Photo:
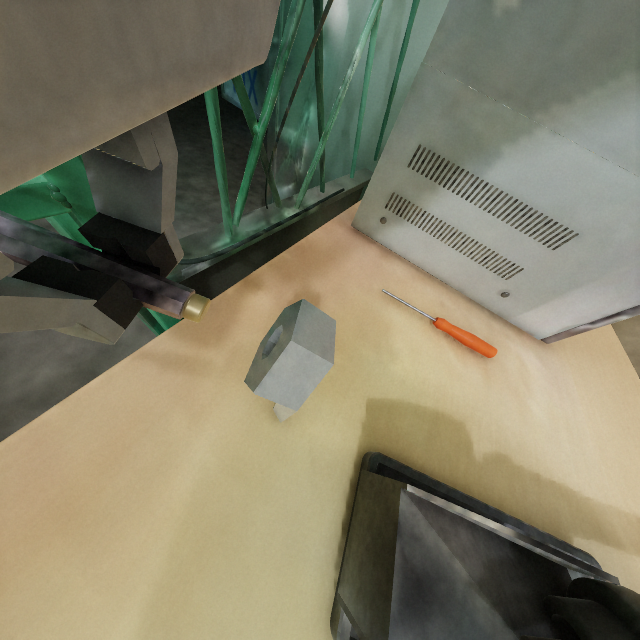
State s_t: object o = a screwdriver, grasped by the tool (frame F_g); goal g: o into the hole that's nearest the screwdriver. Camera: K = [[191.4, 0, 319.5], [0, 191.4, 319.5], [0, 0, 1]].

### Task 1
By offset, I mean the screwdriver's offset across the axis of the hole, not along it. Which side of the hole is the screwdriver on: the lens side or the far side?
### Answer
the far side

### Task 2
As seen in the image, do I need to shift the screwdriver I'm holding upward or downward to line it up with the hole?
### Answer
upward

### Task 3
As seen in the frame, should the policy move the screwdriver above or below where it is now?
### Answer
Above

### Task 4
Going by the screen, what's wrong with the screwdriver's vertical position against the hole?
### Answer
It's low

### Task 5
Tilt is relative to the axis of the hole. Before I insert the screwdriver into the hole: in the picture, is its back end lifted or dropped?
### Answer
Dropped

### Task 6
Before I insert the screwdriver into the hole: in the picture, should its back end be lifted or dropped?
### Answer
Lifted
